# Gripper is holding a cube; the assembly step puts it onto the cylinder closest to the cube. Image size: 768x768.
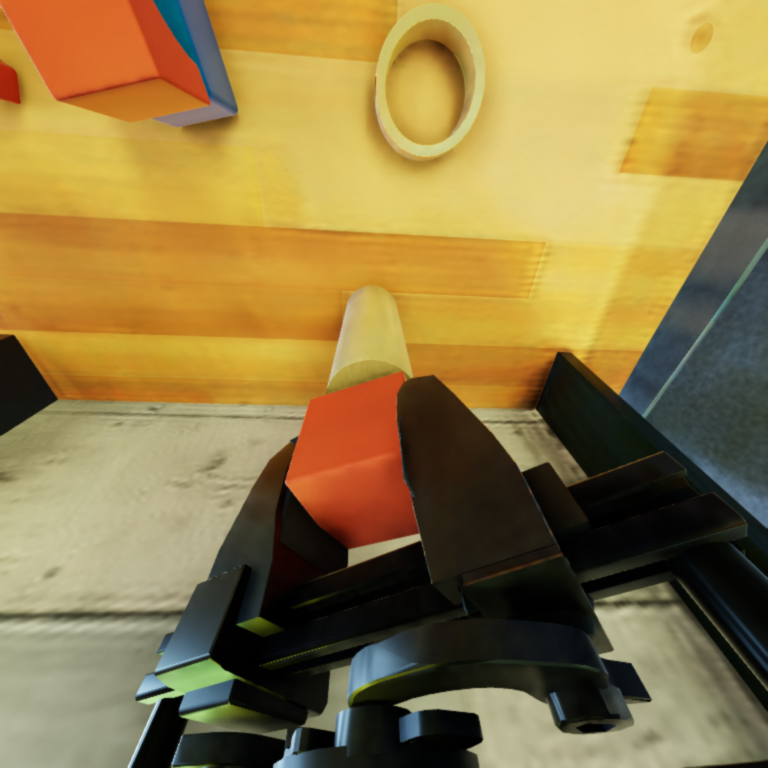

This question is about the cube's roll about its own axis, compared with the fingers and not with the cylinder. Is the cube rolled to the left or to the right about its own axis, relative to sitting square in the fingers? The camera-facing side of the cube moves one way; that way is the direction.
right

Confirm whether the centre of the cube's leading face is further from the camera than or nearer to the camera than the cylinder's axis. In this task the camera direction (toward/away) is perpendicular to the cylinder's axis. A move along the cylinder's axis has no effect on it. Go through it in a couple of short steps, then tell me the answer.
Leading end at (372, 421), cylinder at (371, 400)
Gap along the axis ≈ 4.7 mm
Pushed straight on, it lands at (372, 412)
Its miss has a component of 12.6 px further from the camera
Scale that way ≈ 2.47 px/mm
Offset = 12.6 / 2.47 = 5.1 mm
=> further

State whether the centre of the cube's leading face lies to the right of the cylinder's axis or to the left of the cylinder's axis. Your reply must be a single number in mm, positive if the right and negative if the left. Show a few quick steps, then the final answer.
Leading end at (372, 421), cylinder at (371, 400)
Gap along the axis ≈ 4.7 mm
Pushed straight on, it lands at (372, 412)
Its miss has a component of 0.5 px to the right
Scale that way ≈ 3.08 px/mm
Offset = 0.5 / 3.08 = 0.2 mm
=> 0.2

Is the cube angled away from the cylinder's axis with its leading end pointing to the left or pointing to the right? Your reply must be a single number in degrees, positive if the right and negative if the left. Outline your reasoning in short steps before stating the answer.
Leading end at (372, 421)
30 mm back along its center line: (372, 505)
If it were straight, that would be at (372, 506)
The difference has a component of 0.2 px to the left
At about 4.38 px/mm, that's 0.2 / 4.38 = 0.0 mm
Its rear end leans asin(0.0 / 30) = 0° that way
=> 0
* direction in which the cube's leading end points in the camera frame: [-0.03, -0.53, 0.85]
